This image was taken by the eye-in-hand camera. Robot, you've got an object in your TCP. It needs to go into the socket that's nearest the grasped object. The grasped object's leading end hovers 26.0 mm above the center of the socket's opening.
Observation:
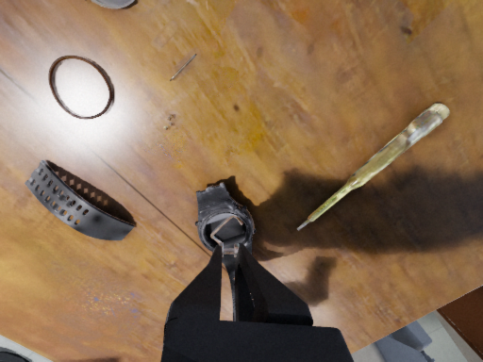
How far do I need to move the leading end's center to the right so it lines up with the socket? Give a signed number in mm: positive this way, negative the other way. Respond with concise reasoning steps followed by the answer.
Leading end at (228, 248), socket at (225, 233)
Gap along the axis ≈ 26.0 mm
Pushed straight in, it lands at (228, 228)
Its miss has a component of 2.9 px to the right
Scale that way ≈ 1.21 px/mm
Offset = 2.9 / 1.21 = 2.4 mm
=> -2.4
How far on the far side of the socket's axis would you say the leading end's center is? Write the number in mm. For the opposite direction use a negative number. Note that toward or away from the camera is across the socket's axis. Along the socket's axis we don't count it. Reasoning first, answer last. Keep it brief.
Leading end at (228, 248), socket at (225, 233)
Gap along the axis ≈ 26.0 mm
Pushed straight in, it lands at (228, 228)
Its miss has a component of 5.0 px nearer to the camera
Scale that way ≈ 1.02 px/mm
Offset = 5.0 / 1.02 = 4.9 mm
=> -4.9
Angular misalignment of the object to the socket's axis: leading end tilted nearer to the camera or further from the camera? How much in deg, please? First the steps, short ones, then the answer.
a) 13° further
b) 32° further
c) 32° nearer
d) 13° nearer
Leading end at (228, 248)
10 mm back along its center line: (228, 260)
If it were straight, that would be at (229, 257)
The difference has a component of 2.7 px further from the camera
At about 1.16 px/mm, that's 2.7 / 1.16 = 2.3 mm
Its back end leans asin(2.3 / 10) = 13° that way, so its leading end points nearer to the camera
=> d
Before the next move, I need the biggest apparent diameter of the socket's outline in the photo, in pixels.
43 px
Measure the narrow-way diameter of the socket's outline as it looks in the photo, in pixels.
36 px
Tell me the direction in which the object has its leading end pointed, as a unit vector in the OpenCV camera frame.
[-0.03, -0.58, 0.81]
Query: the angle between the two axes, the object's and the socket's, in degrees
14°
